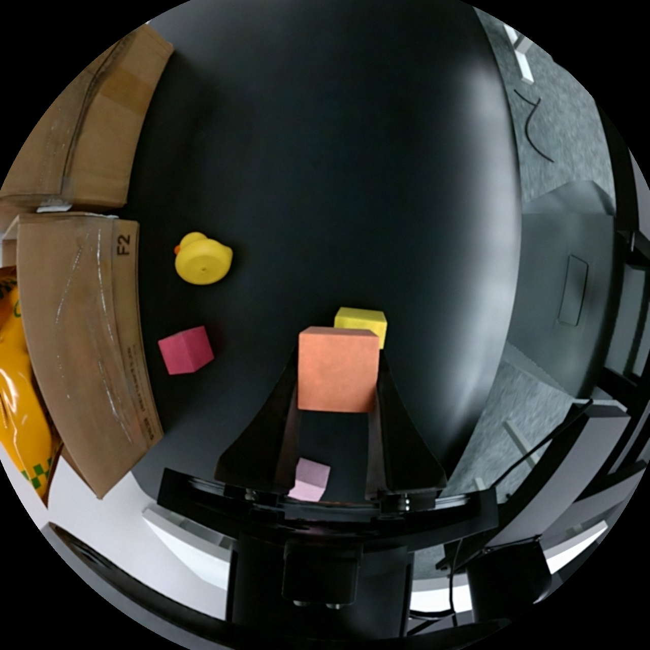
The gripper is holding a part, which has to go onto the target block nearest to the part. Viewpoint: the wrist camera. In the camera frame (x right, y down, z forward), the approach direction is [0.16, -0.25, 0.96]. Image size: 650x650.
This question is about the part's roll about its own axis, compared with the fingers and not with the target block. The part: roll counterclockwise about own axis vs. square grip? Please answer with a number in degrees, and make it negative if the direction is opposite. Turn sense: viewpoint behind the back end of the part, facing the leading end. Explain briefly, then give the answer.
Across its leading end, its midline runs from (308, 356) to (368, 359)
Square in the fingers, that would run from (308, 356) to (368, 359)
So it's rolled about 0°
Answer: 0

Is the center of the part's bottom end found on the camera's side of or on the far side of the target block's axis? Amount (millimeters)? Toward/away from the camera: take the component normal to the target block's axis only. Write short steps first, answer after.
Leading end at (338, 358), target block at (357, 343)
Gap along the axis ≈ 26.6 mm
Pushed straight on, it lands at (343, 343)
Its miss has a component of 2.5 px away from the camera
Scale that way ≈ 1.41 px/mm
Offset = 2.5 / 1.41 = 1.8 mm
Answer: 1.8 mm to the far side

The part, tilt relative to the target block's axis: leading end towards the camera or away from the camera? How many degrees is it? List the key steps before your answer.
Leading end at (338, 358)
30 mm back along its center line: (338, 372)
If it were straight, that would be at (331, 382)
The difference has a component of 11.0 px towards the camera
At about 1.94 px/mm, that's 11.0 / 1.94 = 5.7 mm
Its back end leans asin(5.7 / 30) = 11° that way, so its leading end points away from the camera
Answer: 11° away

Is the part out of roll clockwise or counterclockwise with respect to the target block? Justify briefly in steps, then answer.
Across its leading end, its midline runs from (308, 356) to (368, 359)
Matched to the target block, that would run from (308, 354) to (368, 361)
So it's rolled about 4° counterclockwise
Answer: Counterclockwise
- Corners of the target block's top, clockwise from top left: (334, 315), (387, 322), (379, 370), (329, 363)
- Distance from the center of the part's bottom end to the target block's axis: 9.8 mm
